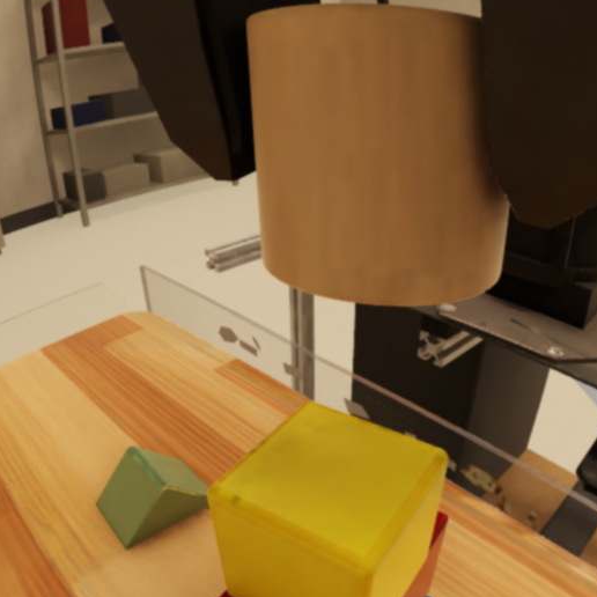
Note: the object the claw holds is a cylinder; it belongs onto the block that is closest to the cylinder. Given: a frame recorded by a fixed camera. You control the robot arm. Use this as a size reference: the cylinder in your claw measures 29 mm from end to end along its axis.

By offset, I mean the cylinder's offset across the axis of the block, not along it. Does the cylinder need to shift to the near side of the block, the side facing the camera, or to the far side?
near

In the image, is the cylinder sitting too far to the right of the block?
Yes
